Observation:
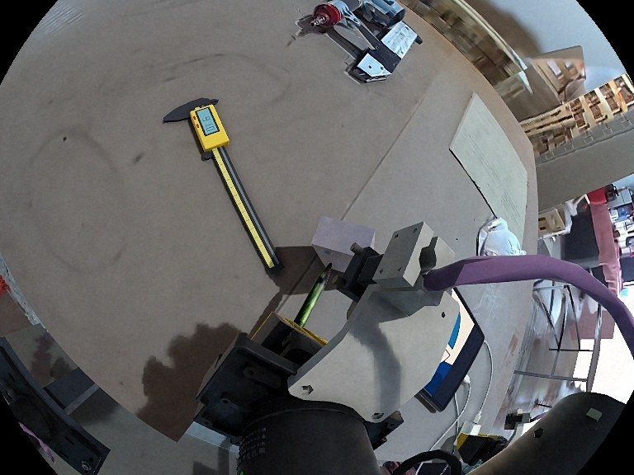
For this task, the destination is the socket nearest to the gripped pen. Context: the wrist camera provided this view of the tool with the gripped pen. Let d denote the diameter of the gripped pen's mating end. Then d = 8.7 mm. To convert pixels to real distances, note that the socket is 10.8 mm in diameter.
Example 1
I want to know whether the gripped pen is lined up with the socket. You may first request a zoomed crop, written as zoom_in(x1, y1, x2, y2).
zoom_in(290, 230, 390, 330)
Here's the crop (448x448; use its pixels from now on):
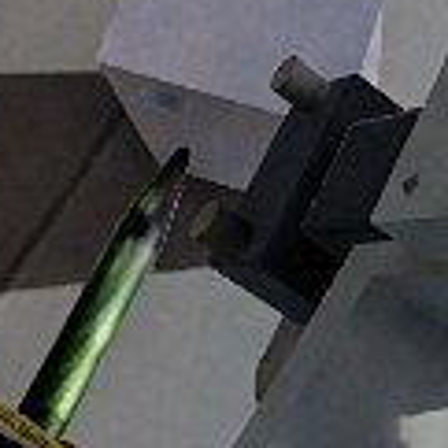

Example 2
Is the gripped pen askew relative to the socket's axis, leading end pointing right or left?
Right

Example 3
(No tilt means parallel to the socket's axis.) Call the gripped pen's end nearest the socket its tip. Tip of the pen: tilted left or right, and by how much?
Right by 7°

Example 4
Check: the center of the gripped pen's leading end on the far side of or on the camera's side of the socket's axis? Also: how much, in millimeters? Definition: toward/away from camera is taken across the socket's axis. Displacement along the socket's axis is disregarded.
Hard to tell from this view: probably between 1.0 mm to the camera's side and 12.0 mm to the far side. I'd look again from closer, or from another side.
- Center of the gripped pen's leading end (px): (186, 146)
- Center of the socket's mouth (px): (165, 100)
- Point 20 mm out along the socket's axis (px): (129, 194)
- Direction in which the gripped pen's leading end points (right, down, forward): [0.45, -0.78, 0.44]
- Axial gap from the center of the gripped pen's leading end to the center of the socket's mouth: 6.4 mm
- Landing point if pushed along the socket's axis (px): (197, 116)
